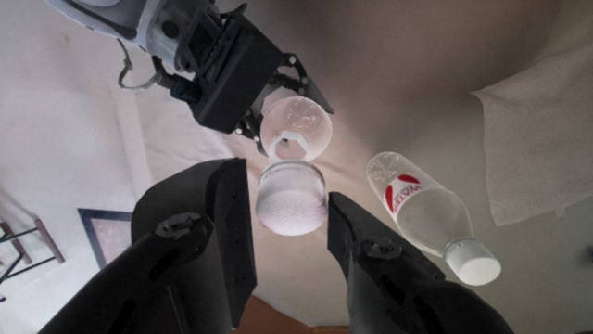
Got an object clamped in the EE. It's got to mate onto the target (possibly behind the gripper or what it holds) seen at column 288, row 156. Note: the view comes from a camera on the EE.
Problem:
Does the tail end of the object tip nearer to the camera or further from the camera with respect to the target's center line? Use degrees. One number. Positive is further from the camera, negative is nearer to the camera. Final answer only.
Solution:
14
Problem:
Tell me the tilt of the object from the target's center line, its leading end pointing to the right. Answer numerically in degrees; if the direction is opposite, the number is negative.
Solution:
-9
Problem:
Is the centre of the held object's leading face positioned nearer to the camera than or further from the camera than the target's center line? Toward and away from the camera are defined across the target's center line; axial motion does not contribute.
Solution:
further
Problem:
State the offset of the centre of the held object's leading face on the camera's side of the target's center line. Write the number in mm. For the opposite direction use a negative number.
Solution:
-2.4
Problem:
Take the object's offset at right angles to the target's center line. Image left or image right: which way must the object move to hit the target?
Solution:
Image left
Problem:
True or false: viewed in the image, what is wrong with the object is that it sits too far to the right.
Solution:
True
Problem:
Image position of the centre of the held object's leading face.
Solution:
[291, 185]
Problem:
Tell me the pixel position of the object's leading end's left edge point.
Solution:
[258, 179]
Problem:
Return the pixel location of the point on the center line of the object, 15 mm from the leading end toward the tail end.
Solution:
[291, 208]
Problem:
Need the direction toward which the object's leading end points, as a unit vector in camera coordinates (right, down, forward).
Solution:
[-0.01, -0.61, 0.79]
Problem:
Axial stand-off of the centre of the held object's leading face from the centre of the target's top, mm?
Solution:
33.9 mm
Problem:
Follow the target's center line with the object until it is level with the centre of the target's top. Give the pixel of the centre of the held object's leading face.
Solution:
[296, 162]
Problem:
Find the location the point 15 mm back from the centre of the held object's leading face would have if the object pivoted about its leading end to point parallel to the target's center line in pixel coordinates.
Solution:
[288, 200]
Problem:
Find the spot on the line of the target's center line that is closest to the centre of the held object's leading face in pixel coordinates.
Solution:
[280, 177]
